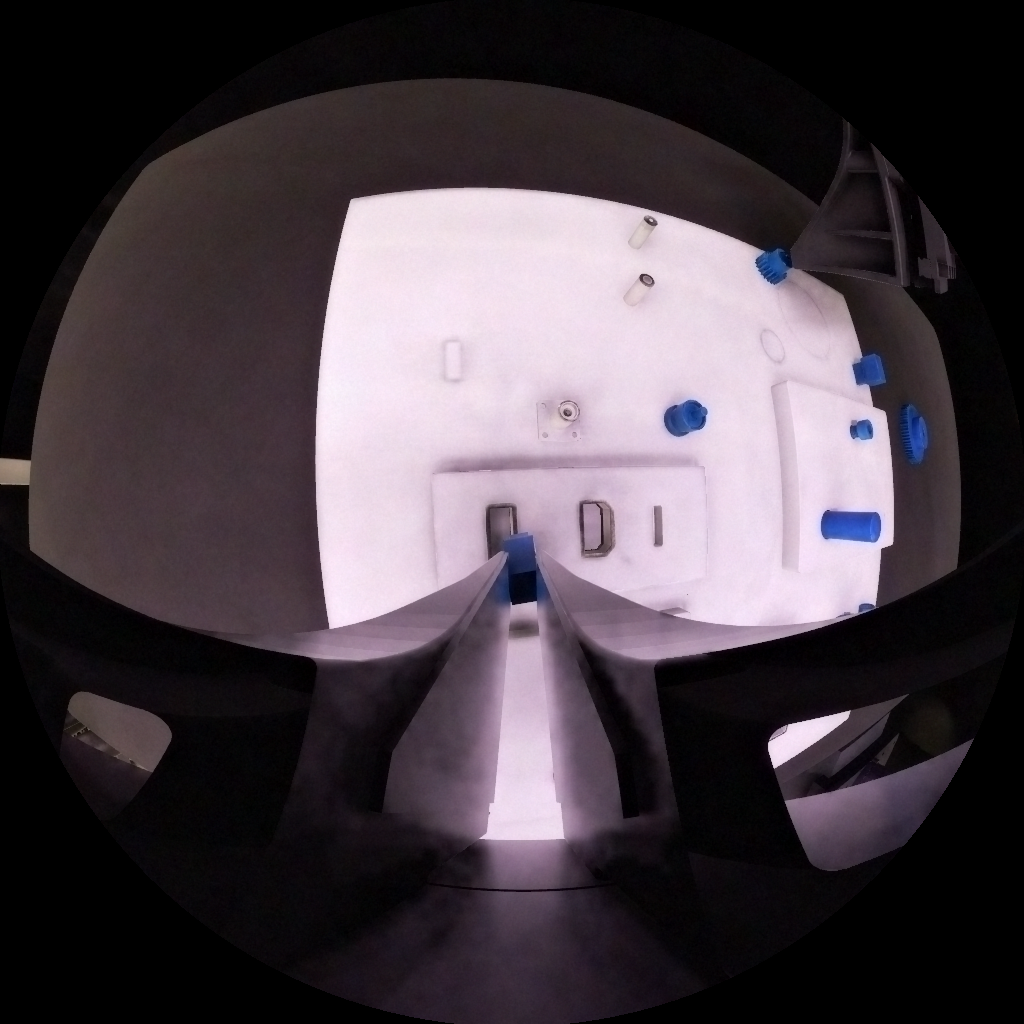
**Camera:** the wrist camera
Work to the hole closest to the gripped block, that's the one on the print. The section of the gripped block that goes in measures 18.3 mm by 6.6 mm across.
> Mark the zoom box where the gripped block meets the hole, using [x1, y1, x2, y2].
[430, 470, 580, 620]
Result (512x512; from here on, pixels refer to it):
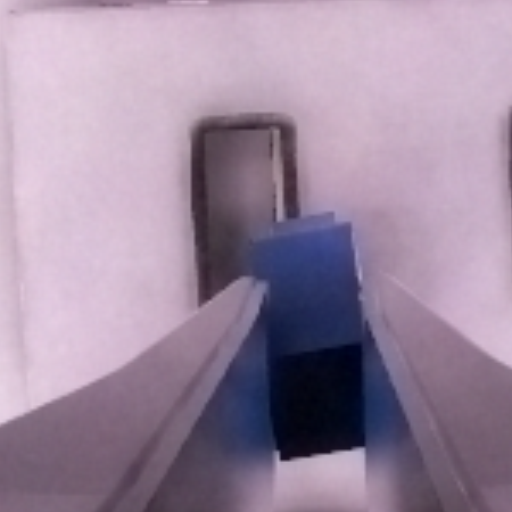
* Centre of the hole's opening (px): (247, 222)
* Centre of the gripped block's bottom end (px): (320, 299)
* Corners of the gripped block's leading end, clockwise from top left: (271, 222), (335, 210), (366, 373), (305, 384)
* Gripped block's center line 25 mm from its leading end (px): (322, 398)
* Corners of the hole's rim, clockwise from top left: (202, 131), (280, 126), (291, 311), (213, 317)
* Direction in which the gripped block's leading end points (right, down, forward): [0.03, -0.21, 0.98]

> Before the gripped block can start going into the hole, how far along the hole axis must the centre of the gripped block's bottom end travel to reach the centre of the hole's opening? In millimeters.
Hard to tell when looking along the axis: probably 5 to 19 mm. A look from the side would settle it.
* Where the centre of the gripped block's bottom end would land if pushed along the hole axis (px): (310, 290)
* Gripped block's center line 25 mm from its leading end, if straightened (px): (365, 343)

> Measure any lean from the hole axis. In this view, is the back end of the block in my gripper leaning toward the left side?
Yes

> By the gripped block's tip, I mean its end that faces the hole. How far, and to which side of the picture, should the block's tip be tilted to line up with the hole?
8° to the left

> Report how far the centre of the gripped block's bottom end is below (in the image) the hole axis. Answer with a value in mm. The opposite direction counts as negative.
7.5

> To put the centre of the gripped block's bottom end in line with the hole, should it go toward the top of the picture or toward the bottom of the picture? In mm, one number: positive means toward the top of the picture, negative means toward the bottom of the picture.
7.5

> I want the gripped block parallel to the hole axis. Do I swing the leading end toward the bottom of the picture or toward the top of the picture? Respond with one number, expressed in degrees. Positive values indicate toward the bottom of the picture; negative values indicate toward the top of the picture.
11

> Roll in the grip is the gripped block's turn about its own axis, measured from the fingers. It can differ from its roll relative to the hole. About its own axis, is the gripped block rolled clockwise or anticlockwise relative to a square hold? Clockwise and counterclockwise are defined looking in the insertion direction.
Anticlockwise

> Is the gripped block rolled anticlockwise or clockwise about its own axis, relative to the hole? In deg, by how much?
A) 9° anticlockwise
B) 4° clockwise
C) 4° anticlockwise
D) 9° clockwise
A

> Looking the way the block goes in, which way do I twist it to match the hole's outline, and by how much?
Clockwise, 9°

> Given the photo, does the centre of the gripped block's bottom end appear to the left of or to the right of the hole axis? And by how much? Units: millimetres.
Right, 6.9 mm

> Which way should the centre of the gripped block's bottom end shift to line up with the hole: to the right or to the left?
Left
